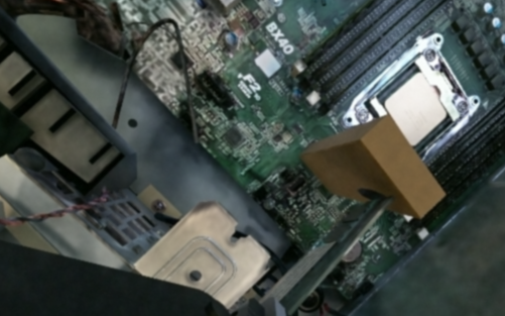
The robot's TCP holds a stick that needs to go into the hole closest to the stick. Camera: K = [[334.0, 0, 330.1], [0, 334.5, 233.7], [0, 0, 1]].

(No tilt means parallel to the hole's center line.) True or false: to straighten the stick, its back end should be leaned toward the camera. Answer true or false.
false

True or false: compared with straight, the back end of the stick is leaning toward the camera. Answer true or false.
true

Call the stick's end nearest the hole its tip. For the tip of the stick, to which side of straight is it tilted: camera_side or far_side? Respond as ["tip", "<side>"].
["tip", "far_side"]

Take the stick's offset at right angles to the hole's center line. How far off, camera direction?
19.5 mm too close to the camera.
